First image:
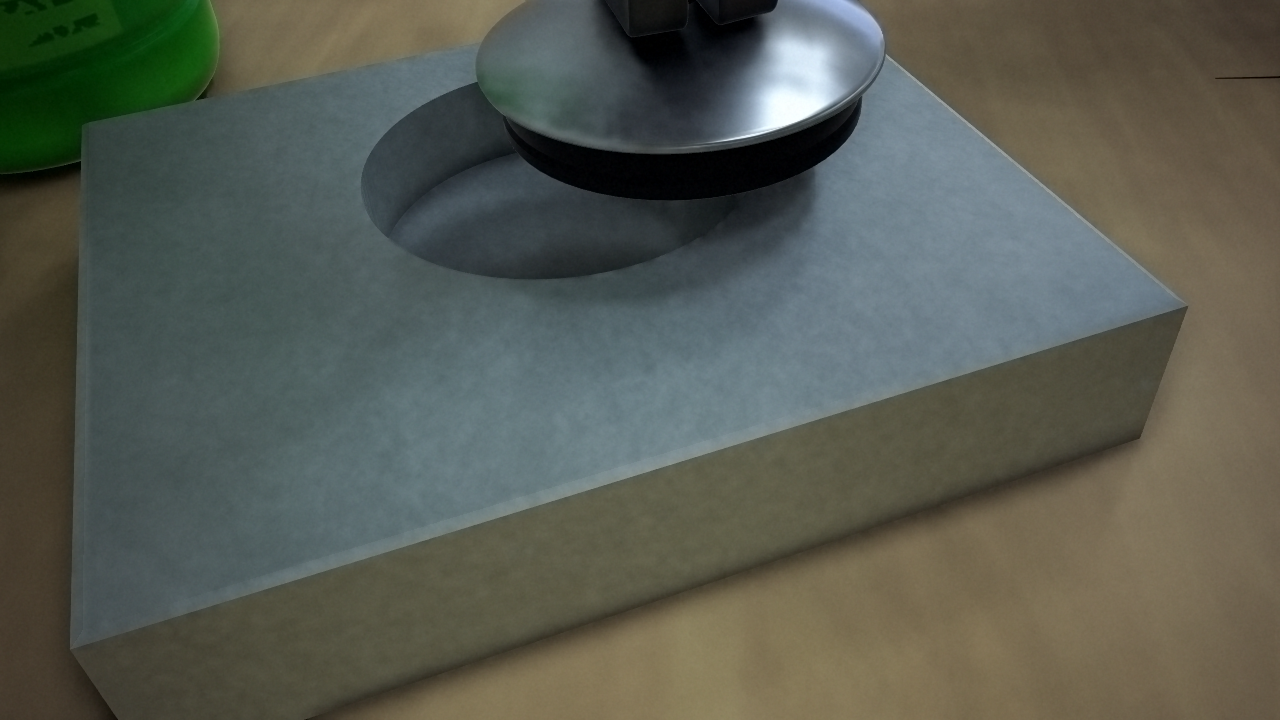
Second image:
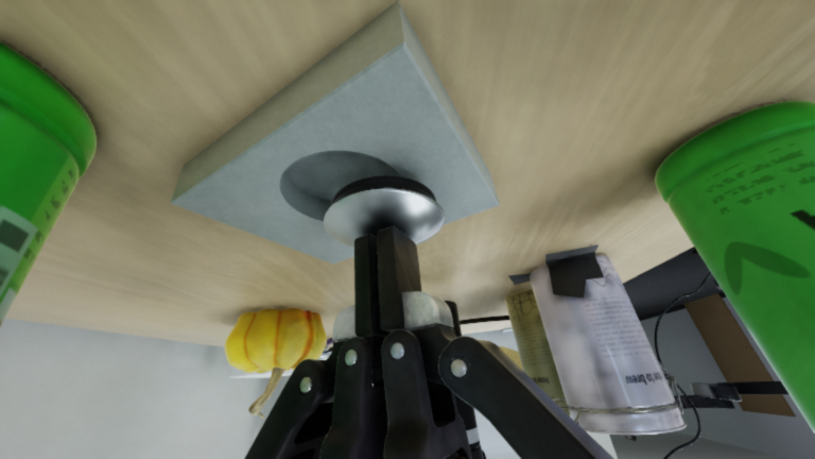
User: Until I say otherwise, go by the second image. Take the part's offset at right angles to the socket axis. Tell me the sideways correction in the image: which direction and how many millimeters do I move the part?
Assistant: Left, 17.3 mm
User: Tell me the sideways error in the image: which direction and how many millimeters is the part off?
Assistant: Right, 17.3 mm
